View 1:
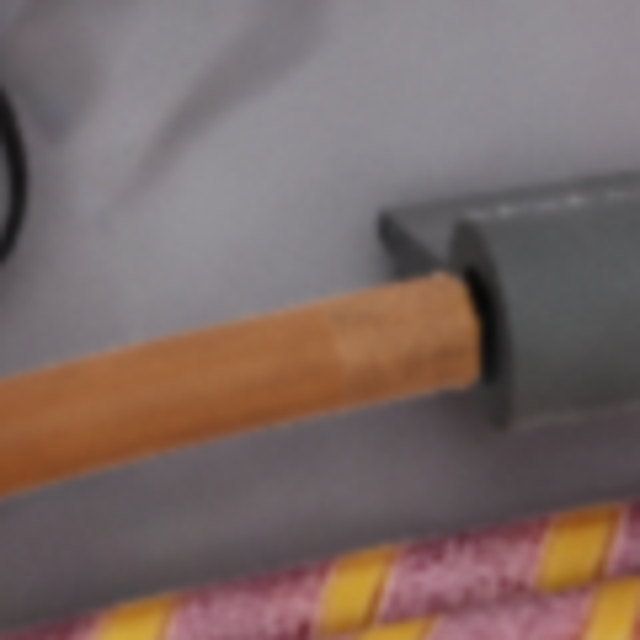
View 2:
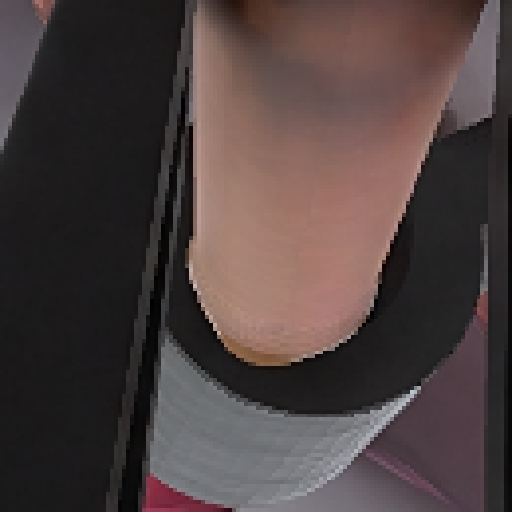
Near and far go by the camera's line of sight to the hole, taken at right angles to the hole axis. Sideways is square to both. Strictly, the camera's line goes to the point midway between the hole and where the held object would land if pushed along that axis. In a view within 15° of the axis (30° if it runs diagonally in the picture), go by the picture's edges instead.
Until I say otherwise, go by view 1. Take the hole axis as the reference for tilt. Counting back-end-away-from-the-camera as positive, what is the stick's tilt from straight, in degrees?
-7 degrees
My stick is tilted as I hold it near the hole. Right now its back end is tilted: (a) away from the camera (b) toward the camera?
b
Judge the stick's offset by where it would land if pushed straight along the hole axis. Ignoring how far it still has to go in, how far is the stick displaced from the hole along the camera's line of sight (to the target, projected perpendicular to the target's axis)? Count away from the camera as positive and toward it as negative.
-5.4 mm
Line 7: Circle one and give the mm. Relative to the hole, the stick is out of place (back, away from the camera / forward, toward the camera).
Forward, toward the camera, 5.4 mm
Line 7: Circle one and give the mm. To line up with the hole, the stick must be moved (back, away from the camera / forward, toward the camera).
Back, away from the camera, 5.4 mm
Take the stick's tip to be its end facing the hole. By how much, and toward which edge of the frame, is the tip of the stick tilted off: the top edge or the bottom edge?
2° toward the top edge
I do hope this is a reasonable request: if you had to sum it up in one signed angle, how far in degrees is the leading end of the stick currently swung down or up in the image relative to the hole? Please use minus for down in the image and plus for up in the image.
+2°
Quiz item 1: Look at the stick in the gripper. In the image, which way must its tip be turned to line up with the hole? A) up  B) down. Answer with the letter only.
B
